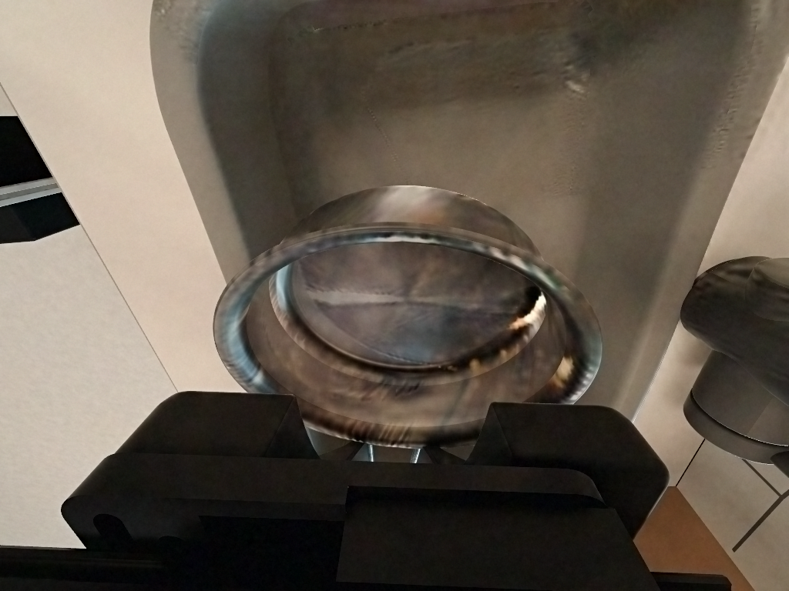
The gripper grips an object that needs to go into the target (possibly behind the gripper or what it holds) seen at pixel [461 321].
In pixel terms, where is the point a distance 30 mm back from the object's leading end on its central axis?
[398, 378]

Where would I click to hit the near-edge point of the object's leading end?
[366, 188]

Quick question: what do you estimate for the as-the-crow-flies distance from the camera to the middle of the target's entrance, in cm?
13.7 cm

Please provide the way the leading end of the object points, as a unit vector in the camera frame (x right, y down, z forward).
[0.09, -0.70, 0.71]

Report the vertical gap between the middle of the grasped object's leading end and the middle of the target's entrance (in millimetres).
16.4 mm

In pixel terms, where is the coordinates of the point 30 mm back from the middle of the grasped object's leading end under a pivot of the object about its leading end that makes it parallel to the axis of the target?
[409, 359]

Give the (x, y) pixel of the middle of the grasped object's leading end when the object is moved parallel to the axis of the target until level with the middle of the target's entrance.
[404, 279]

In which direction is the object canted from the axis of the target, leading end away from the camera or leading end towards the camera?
towards

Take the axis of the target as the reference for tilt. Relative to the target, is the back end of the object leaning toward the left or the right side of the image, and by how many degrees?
Toward the left side, 9 degrees

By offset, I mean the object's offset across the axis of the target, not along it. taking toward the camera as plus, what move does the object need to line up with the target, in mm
-24.6 mm
